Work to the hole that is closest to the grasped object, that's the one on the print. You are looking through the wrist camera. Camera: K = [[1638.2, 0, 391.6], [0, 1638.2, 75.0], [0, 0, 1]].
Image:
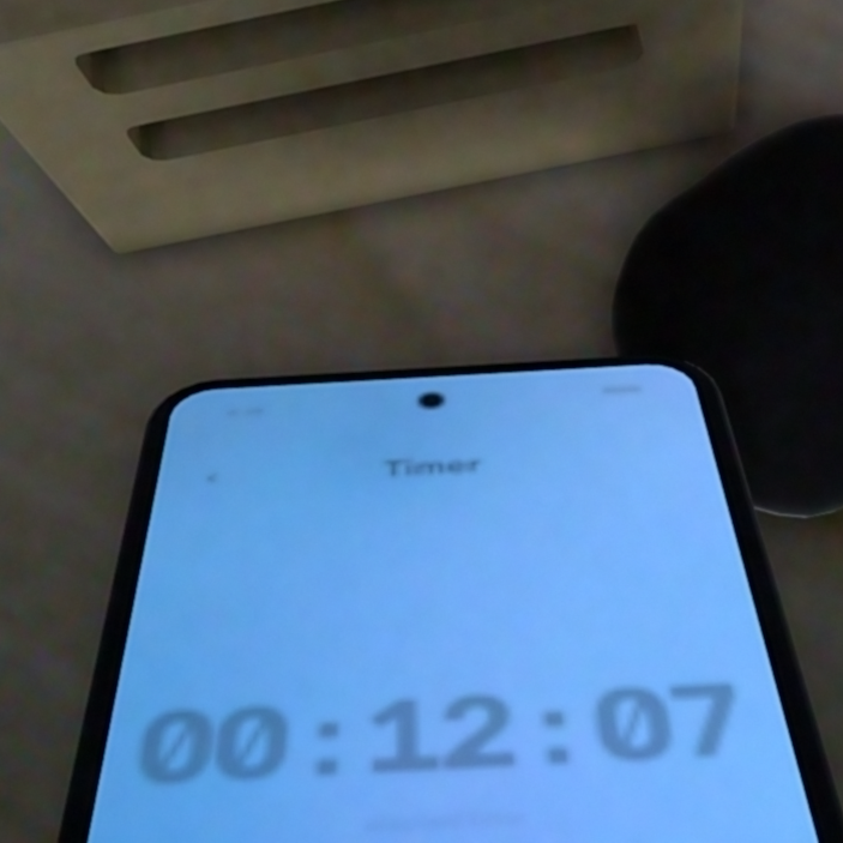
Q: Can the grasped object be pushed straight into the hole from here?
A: Not yet. Tilt the grasped object's back end 4.4° right and 36.2° away from the camera, pivoting on its leading end. Turn it 7.8° counterclockwise, as seen from its back end. Then guide it straight in.
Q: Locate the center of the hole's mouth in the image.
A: (386, 95)
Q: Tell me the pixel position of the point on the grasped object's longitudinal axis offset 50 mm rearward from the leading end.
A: (442, 678)
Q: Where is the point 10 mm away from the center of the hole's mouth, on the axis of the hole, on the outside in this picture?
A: (396, 156)
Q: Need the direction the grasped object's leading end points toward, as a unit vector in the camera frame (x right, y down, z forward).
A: [0.00, -0.44, 0.90]
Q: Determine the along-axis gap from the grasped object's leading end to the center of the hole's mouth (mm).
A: 45.4 mm
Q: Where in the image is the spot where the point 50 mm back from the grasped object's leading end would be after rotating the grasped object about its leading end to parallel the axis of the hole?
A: (496, 791)
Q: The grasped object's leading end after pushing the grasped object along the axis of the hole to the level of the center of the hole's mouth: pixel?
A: (384, 97)
